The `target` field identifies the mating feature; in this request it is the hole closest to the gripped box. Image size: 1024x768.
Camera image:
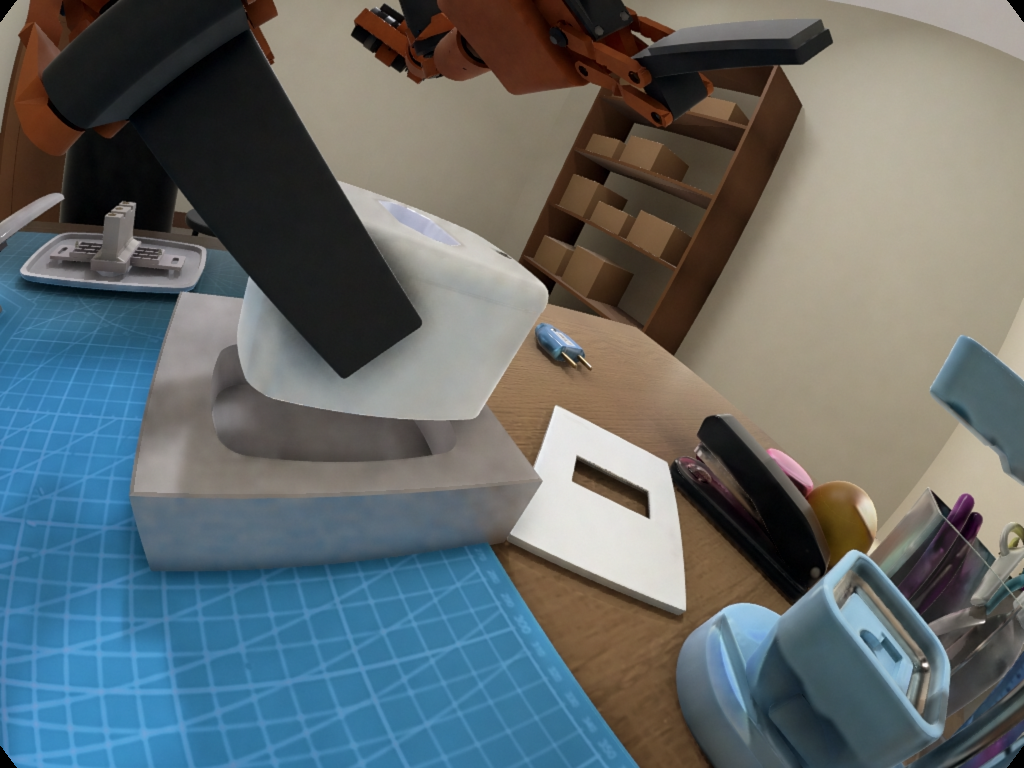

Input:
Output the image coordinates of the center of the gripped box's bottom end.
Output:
(358, 358)

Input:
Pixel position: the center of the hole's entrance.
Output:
(332, 395)

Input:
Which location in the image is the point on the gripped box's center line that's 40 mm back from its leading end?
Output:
(406, 243)

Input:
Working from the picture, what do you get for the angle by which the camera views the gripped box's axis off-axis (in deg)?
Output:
62.5°

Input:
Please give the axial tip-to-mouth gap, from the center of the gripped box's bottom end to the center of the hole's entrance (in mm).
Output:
15.0 mm

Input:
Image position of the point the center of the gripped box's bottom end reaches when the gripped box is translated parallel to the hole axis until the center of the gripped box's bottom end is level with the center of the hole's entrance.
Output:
(348, 396)

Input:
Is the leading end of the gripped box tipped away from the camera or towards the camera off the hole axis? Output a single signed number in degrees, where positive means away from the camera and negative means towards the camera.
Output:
-1.2

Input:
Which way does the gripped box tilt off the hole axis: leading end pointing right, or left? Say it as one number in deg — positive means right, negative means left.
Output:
-4.8

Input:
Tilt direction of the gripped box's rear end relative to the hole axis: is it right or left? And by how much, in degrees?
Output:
Right, 4.8°

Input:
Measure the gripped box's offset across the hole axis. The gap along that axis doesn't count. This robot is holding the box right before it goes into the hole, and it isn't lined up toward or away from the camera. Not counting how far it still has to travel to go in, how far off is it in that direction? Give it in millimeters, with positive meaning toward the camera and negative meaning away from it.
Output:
-1.5 mm

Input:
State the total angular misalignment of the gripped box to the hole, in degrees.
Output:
5.0°
